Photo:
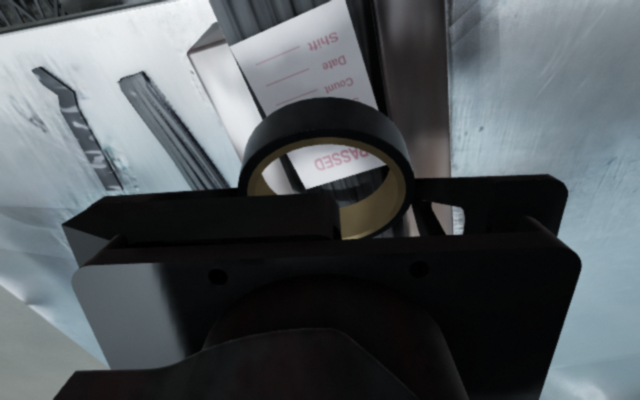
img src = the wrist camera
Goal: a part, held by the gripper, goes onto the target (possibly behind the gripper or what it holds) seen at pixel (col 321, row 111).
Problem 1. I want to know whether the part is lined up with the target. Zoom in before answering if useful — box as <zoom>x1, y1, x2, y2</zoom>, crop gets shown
<zoom>90, 0, 430, 340</zoom>
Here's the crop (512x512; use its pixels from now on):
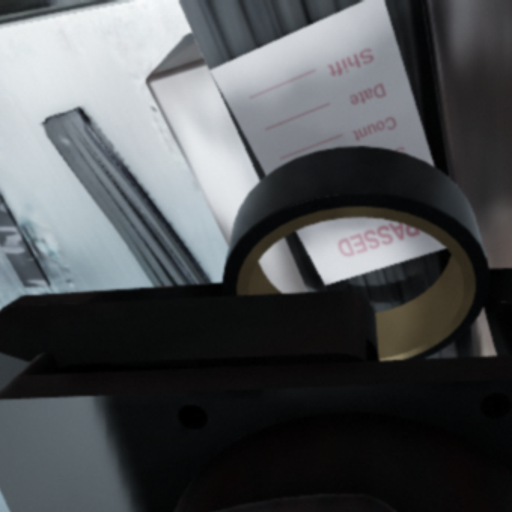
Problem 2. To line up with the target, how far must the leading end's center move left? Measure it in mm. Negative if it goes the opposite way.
2
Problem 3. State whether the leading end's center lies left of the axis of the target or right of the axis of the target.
Right
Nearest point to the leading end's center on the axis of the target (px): (347, 193)
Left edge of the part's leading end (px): (233, 254)
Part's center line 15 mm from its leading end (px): (355, 284)
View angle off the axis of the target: 25°
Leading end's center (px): (354, 252)
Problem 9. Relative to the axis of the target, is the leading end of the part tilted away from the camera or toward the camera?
Toward
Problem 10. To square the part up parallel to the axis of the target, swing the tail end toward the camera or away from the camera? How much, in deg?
Toward, 9°
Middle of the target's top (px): (348, 168)
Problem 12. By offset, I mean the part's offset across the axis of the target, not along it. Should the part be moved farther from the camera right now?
No
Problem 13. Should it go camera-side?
Yes.
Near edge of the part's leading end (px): (356, 144)
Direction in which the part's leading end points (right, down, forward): [-0.01, -0.75, 0.66]
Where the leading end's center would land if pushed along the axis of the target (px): (354, 225)
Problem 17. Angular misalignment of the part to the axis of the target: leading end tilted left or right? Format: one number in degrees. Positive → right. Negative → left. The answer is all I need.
-1
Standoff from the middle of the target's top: 18 mm
